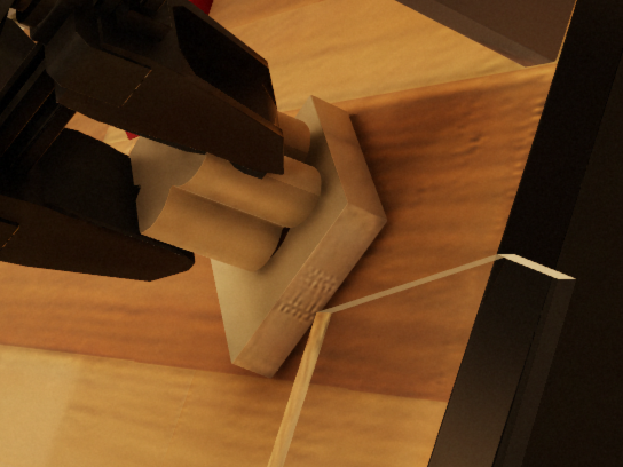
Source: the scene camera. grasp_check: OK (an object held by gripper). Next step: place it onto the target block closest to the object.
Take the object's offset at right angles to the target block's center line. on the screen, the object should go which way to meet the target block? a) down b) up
a
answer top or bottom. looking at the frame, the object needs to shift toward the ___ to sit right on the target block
bottom
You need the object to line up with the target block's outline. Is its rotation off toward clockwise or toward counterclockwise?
It's off toward clockwise.
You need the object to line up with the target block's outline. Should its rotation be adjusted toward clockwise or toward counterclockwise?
It should be adjusted toward counterclockwise.
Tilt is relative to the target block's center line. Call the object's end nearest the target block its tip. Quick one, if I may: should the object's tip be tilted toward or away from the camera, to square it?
Toward
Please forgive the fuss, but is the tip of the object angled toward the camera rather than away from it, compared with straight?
No
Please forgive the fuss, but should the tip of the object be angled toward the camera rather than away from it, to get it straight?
Yes
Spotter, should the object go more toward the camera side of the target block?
No
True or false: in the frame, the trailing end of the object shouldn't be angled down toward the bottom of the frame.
True
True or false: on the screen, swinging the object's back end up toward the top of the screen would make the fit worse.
False
